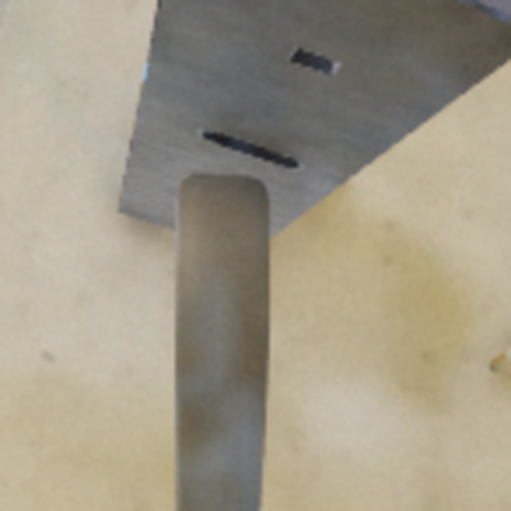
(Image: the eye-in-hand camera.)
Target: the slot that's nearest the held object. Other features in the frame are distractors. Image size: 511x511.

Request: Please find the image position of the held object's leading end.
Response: [223, 175]
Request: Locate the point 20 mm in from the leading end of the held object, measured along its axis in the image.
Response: [222, 297]
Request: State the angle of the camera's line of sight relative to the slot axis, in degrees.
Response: 76°
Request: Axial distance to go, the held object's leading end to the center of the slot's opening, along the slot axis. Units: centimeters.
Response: 0.74 cm
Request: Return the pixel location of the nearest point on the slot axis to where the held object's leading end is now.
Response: [238, 190]
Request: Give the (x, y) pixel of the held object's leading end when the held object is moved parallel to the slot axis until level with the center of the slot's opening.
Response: [236, 132]
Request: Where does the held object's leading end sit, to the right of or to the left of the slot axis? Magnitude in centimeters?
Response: Left, 0.30 cm
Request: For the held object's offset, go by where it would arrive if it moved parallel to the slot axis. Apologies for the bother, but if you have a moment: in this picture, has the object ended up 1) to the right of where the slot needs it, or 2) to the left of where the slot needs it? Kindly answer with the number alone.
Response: 2
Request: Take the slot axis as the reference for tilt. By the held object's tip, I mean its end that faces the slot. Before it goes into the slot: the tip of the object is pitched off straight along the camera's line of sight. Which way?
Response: Away from the lens
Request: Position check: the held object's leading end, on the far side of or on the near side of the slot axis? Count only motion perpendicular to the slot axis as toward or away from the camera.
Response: Near side
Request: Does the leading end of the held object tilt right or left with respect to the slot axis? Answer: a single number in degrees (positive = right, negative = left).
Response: -16
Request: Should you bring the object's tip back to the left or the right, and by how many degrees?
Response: The right, 16°
